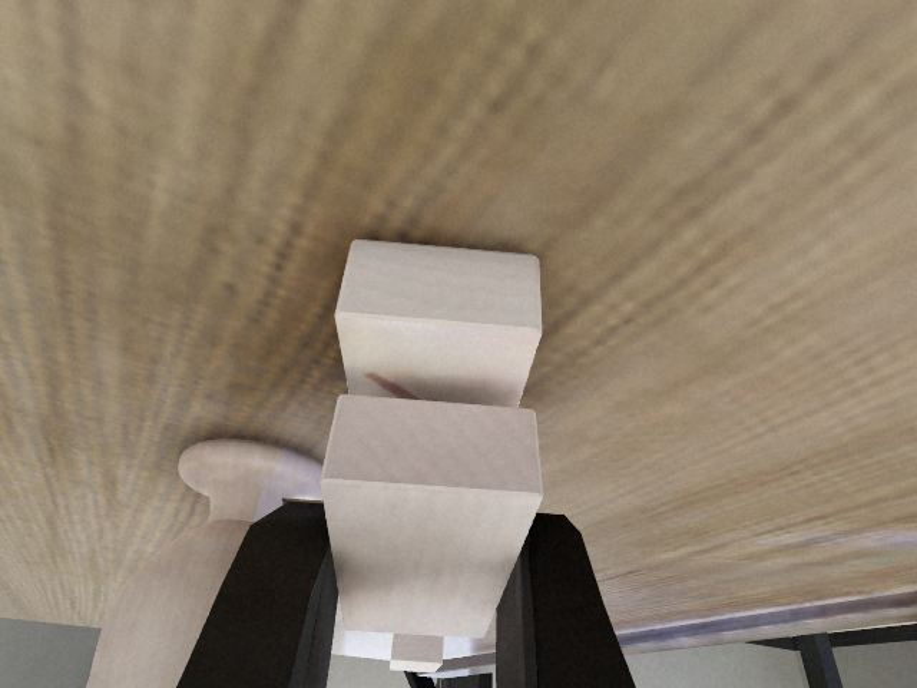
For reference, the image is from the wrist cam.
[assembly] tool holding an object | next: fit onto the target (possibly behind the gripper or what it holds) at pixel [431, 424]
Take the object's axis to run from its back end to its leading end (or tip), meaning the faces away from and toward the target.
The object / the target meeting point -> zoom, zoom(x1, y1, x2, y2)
zoom(240, 230, 630, 620)
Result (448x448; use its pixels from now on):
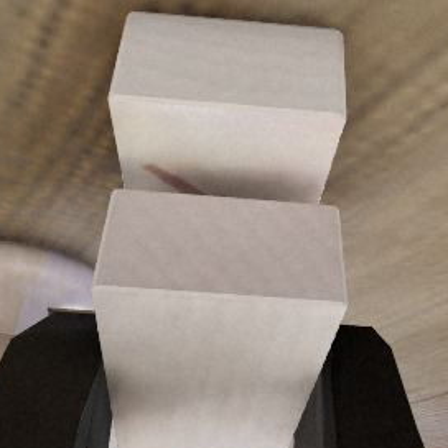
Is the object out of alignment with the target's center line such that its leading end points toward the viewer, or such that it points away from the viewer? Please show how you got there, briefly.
Leading end at (214, 308)
10 mm back along its center line: (210, 369)
If it were straight, that would be at (208, 373)
The difference has a component of 2.7 px toward the viewer
At about 1.7 px/mm, that's 2.7 / 1.7 = 1.6 mm
Its back end leans asin(1.6 / 10) = 9° that way, so its leading end points away from the viewer
Answer: Away
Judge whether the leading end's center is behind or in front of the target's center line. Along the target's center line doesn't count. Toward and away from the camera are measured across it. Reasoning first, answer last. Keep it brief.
Leading end at (214, 308), target at (219, 223)
Gap along the axis ≈ 10.5 mm
Pushed straight on, it lands at (219, 248)
Its miss has a component of 25.7 px away from the viewer
Scale that way ≈ 2.62 px/mm
Offset = 25.7 / 2.62 = 9.8 mm
Answer: Behind
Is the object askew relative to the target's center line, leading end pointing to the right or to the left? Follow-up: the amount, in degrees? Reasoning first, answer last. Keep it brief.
Leading end at (214, 308)
10 mm back along its center line: (210, 369)
If it were straight, that would be at (208, 373)
The difference has a component of 1.0 px to the right
At about 6.62 px/mm, that's 1.0 / 6.62 = 0.2 mm
Its back end leans asin(0.2 / 10) = 1° that way, so its leading end points to the left
Answer: Left, 1°
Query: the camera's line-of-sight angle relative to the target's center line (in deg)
64°
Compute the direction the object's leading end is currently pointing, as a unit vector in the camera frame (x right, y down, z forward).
[0.02, -0.72, 0.69]
